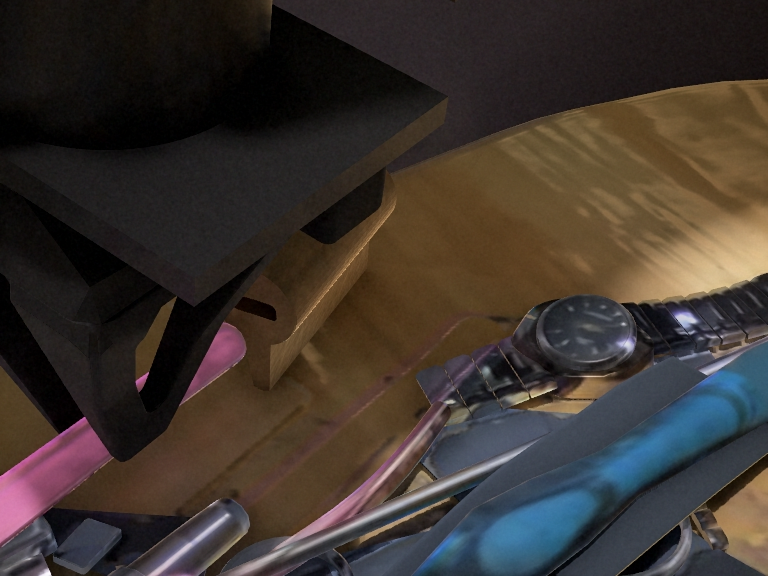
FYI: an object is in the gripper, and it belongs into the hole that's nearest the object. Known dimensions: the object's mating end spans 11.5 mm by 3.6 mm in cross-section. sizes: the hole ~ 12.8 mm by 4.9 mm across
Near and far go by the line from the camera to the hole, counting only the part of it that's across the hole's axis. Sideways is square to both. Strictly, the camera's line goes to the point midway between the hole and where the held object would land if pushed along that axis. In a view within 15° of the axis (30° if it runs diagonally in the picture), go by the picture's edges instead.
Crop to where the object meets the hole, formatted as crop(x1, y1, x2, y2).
crop(160, 240, 320, 400)
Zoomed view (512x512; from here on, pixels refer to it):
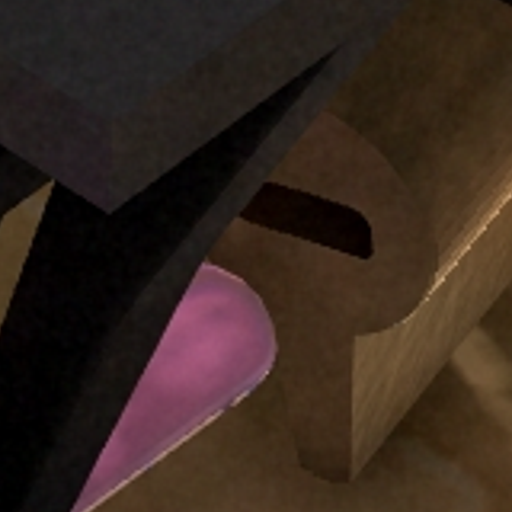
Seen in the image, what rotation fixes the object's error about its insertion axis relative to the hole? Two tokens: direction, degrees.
anticlockwise 33.6
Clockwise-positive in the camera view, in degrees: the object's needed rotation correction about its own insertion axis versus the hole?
-33.6°
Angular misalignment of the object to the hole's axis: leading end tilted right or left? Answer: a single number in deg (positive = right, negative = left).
11.0
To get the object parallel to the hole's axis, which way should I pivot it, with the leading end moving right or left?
left
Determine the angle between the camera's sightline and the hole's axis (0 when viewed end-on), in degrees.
49.5°
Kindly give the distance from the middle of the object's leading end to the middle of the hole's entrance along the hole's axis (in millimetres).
9.8 mm
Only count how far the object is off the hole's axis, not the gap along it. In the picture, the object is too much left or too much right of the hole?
Too much right
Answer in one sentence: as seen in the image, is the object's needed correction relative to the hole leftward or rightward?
Its needed correction is leftward.
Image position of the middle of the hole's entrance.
[298, 214]
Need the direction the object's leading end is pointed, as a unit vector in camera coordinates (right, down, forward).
[0.60, -0.46, 0.65]
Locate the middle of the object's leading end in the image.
[253, 298]
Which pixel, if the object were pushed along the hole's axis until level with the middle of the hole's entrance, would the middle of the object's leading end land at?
[319, 222]
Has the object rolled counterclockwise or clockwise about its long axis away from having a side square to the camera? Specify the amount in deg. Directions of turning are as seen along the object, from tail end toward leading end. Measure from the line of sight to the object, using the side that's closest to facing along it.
counterclockwise, 7.9°
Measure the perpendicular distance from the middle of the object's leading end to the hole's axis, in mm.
1.8 mm
